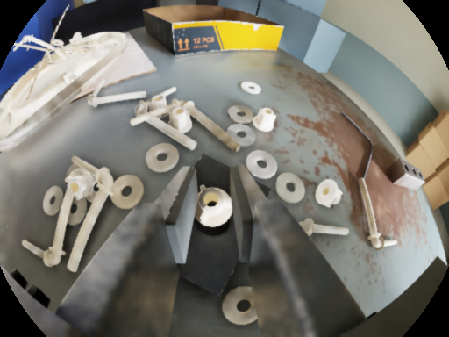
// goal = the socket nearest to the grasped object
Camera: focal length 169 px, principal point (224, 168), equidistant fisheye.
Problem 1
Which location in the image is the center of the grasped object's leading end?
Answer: (212, 207)
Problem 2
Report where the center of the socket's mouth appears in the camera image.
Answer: (213, 216)
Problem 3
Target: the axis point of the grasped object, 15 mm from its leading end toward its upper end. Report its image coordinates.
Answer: (211, 201)
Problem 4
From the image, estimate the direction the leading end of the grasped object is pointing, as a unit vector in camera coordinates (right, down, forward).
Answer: [-0.03, 0.43, 0.90]
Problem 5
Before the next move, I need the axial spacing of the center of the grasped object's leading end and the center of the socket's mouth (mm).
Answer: 4 mm
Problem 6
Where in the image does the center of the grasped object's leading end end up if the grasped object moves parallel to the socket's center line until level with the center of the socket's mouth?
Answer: (212, 209)
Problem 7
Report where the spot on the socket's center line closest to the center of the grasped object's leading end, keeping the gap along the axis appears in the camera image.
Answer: (213, 214)
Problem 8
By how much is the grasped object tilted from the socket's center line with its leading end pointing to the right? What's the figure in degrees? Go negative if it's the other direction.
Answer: 5
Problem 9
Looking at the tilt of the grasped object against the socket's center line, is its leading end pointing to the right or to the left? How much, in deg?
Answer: Right, 5°
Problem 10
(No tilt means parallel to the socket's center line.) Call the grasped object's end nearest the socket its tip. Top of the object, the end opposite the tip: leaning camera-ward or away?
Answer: Camera-ward
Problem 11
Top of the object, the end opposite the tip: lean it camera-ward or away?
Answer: Away
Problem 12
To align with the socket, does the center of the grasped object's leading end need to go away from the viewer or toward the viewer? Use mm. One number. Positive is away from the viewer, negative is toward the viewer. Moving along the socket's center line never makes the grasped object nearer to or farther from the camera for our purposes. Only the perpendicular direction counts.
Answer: -4
